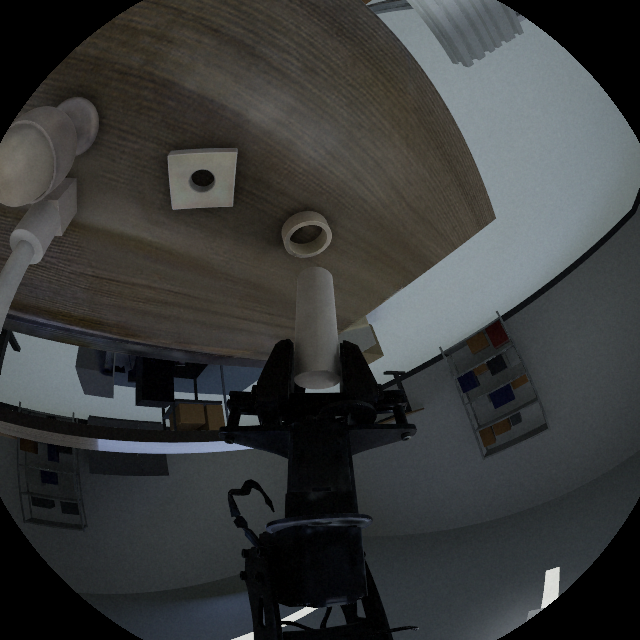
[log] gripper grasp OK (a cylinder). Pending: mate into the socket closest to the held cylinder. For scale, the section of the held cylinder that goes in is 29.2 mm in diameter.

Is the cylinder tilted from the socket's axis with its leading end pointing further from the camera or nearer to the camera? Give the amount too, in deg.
Further, 10 deg
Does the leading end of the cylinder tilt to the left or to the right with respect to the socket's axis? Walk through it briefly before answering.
Leading end at (315, 279)
50 mm back along its center line: (315, 328)
If it were straight, that would be at (331, 331)
The difference has a component of 13.8 px to the left
At about 1.4 px/mm, that's 13.8 / 1.4 = 9.9 mm
Its rear end leans asin(9.9 / 50) = 11° that way, so its leading end points to the right
=> Right
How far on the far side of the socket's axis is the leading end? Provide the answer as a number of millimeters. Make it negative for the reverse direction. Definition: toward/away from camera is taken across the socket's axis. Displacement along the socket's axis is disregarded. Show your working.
Leading end at (315, 279), socket at (308, 240)
Gap along the axis ≈ 26.7 mm
Pushed straight in, it lands at (307, 257)
Its miss has a component of 15.7 px further from the camera
Scale that way ≈ 0.81 px/mm
Offset = 15.7 / 0.81 = 19.4 mm
=> 19.4
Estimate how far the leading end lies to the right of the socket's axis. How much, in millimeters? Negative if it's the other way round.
-5.3
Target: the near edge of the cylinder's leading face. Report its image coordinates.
(311, 266)
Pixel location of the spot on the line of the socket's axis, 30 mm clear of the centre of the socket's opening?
(317, 266)
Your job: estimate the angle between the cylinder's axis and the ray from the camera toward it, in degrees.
43 deg
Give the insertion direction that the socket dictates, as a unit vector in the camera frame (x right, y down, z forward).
[-0.25, -0.83, 0.49]
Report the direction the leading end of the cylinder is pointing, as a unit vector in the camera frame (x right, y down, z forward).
[-0.02, -0.79, 0.62]
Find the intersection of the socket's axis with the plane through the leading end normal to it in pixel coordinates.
(316, 263)
